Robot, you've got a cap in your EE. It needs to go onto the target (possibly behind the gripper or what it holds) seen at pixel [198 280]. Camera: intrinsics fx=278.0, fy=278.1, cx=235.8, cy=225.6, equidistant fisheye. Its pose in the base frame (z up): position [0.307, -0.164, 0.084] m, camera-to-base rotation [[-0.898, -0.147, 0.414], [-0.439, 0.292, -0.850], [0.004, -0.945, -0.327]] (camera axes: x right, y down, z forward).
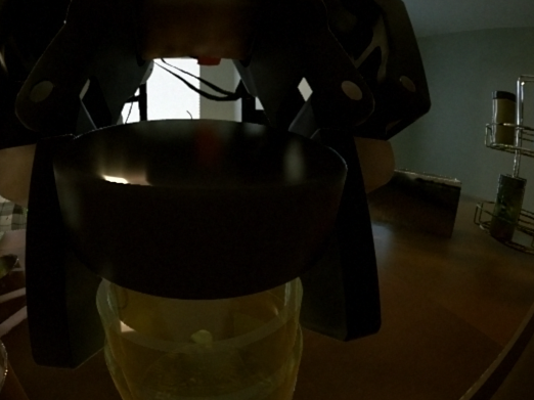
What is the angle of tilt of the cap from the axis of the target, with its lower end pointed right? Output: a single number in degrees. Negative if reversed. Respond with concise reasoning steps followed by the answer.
Lower end at [198, 207]
10 mm back along its center line: [200, 149]
If it were straight, that would be at [197, 148]
The difference has a component of 3.3 px right
At about 6.3 px/mm, that's 3.3 / 6.3 = 0.5 mm
Its top leans asin(0.5 / 10) = 3° that way, so its lower end points left
Answer: -3

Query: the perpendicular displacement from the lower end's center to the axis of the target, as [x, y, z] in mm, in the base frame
[0.5, 0.5, 0.0]

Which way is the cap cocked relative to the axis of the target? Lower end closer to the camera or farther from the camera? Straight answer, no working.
Farther

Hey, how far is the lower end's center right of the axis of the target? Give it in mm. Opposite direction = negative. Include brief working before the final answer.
Lower end at [198, 207], target at [198, 280]
Gap along the axis ≈ 14.0 mm
Pushed straight on, it lands at [202, 279]
Its miss has a component of 3.8 px right
Scale that way ≈ 5.32 px/mm
Offset = 3.8 / 5.32 = 0.7 mm
Answer: 0.7

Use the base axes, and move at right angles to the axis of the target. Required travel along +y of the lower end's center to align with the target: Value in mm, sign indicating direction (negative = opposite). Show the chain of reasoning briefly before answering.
Move right ≈ -0.7 mm, along [-0.82, -0.57, 0.00]
Move farther from the camera ≈ -0.1 mm, along [0.57, -0.82, 0.00]
y: -0.7 × -0.57 + -0.1 × -0.82 = 0.5 mm
Answer: 0.5

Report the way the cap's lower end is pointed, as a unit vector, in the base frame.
[0.15, -0.13, -0.98]

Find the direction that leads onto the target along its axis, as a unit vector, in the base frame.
[0.00, 0.00, -1.00]
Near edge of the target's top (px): [203, 354]
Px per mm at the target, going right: 5.3
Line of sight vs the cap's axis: 64°
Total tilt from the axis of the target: 11°
